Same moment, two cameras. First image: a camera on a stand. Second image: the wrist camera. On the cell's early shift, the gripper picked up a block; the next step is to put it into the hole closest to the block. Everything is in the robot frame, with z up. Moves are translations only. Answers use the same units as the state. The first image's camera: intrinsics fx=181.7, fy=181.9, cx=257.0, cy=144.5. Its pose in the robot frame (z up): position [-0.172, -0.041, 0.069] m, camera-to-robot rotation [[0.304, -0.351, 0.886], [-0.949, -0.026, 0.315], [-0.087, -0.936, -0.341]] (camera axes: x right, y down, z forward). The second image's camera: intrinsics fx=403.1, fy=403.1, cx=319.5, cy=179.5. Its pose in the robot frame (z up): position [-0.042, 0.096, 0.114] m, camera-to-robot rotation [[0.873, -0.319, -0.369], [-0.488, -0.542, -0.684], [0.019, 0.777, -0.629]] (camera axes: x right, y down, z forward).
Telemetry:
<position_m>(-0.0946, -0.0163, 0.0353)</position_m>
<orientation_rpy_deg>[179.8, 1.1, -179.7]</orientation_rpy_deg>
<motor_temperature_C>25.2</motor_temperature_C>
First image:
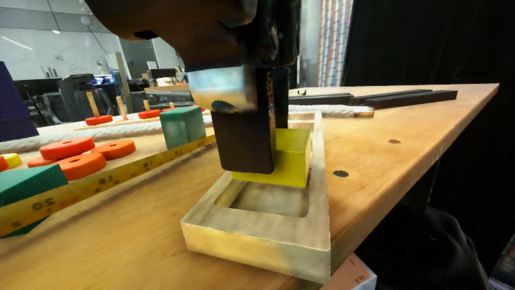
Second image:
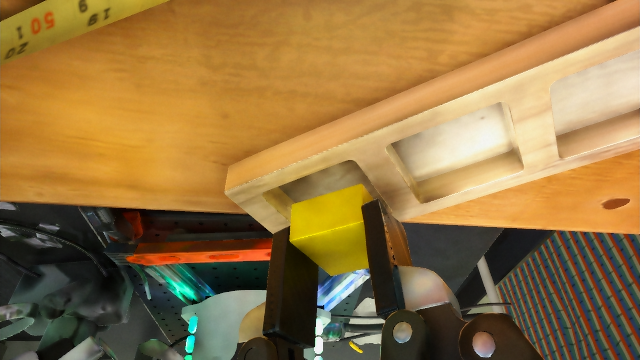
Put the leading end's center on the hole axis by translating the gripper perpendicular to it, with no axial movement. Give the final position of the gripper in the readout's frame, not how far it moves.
(-0.1001, -0.0141, 0.0353)
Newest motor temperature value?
25.2 C
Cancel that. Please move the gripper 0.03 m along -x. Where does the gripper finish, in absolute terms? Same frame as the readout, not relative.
(-0.1246, -0.0163, 0.0353)
